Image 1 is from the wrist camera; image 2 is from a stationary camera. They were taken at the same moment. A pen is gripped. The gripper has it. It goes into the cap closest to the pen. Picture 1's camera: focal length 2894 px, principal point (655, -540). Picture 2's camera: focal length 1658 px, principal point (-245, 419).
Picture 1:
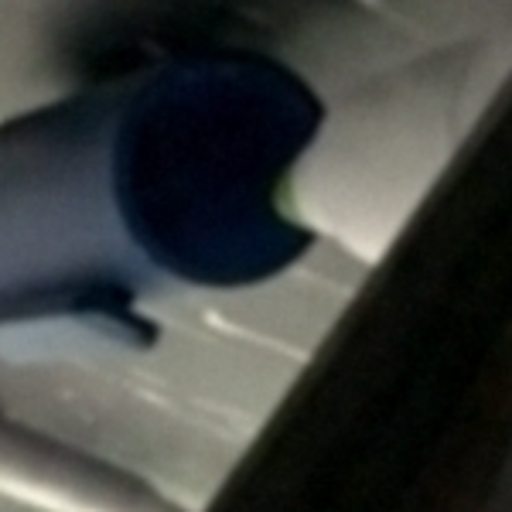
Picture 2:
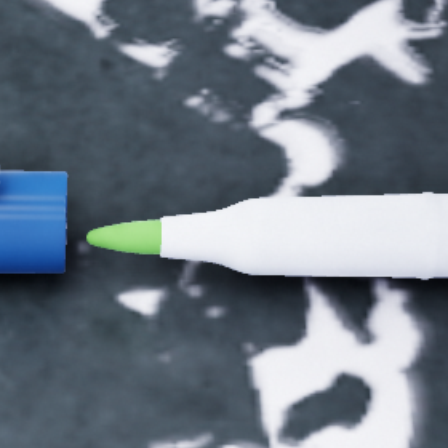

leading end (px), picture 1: (288, 197)
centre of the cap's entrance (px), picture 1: (229, 166)
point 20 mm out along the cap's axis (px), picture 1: (367, 130)
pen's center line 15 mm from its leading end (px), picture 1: (392, 172)
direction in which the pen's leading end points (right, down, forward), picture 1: [-0.39, 0.29, 0.87]
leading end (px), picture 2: (86, 237)
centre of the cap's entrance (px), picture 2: (66, 222)
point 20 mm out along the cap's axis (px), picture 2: (259, 222)
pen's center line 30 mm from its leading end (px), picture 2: (384, 235)
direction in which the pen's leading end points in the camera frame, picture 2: [-0.98, -0.01, 0.17]
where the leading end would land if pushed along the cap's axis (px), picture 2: (65, 237)
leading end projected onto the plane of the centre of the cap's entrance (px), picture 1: (274, 200)
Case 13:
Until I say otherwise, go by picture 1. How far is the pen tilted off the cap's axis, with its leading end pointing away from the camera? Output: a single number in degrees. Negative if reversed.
1
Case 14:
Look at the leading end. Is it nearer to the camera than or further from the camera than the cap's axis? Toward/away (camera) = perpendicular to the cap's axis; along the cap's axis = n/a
further
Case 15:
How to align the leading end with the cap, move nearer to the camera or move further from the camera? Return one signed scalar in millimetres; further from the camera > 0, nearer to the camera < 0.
-1.8
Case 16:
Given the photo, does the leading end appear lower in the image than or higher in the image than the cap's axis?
lower
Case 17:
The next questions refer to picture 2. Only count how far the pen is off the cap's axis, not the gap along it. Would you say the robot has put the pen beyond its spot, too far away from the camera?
No
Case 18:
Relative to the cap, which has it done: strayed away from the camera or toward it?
toward
